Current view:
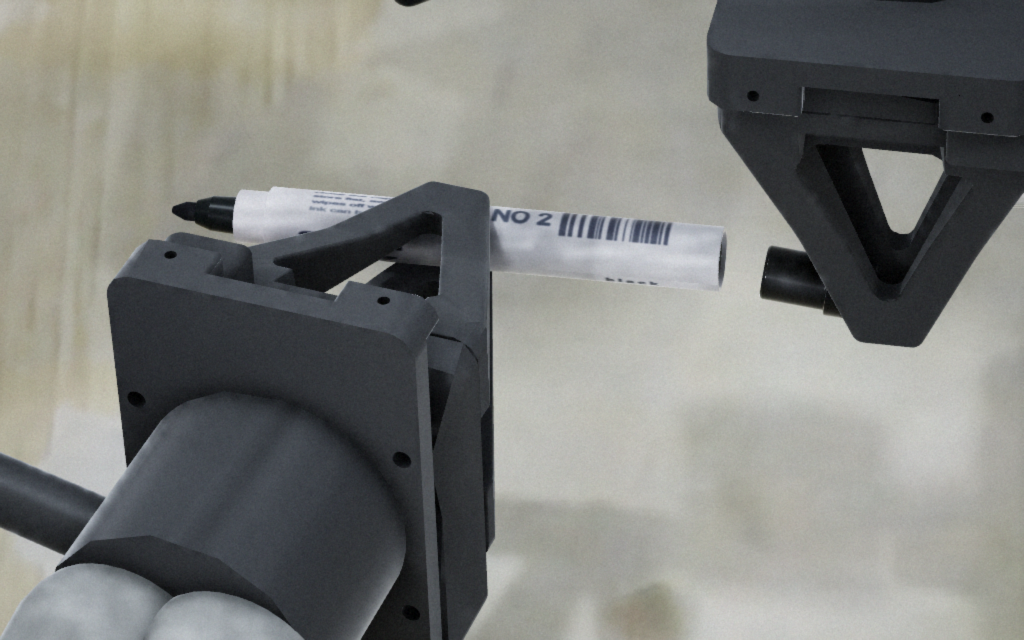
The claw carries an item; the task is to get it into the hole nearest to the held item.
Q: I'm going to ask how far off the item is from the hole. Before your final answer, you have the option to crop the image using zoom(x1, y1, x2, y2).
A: zoom(670, 210, 830, 370)
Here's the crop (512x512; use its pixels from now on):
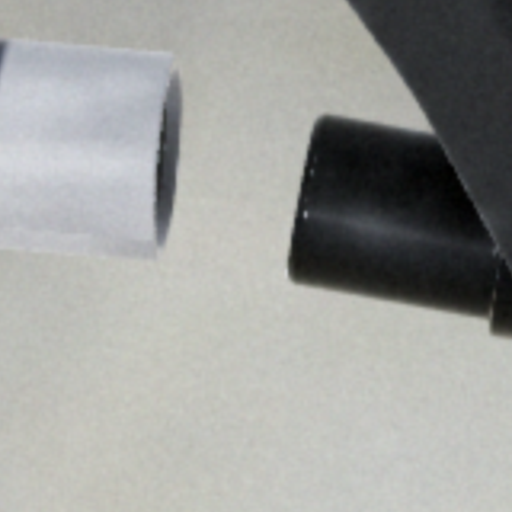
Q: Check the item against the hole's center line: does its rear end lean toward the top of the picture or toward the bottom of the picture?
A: down
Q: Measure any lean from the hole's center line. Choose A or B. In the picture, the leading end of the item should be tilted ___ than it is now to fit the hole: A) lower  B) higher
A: A
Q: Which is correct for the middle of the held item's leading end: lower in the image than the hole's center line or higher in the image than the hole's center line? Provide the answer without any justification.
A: lower
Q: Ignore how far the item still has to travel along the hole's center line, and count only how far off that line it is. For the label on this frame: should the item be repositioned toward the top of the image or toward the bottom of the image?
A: Top
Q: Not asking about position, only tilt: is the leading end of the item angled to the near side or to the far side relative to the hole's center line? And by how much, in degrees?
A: near side, 4°
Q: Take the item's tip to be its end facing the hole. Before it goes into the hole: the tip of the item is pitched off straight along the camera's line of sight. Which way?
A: Toward the lens
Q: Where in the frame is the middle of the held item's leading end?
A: [300, 197]
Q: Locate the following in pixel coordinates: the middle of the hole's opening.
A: [168, 158]
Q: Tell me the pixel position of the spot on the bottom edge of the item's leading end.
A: [284, 283]
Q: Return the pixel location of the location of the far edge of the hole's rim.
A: [178, 159]
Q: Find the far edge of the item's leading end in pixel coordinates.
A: [303, 196]
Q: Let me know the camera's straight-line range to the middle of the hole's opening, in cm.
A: 84.3 cm
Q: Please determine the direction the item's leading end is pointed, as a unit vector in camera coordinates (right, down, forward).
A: [-0.98, -0.18, 0.09]
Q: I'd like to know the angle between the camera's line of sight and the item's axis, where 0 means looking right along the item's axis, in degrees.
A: 88°
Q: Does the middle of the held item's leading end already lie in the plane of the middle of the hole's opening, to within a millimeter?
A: no
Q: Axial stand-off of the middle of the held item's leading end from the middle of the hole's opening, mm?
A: 8.7 mm
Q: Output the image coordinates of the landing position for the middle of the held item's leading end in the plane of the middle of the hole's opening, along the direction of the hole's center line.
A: [172, 185]
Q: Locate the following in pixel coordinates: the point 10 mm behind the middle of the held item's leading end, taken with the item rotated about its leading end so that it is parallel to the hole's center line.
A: [448, 210]
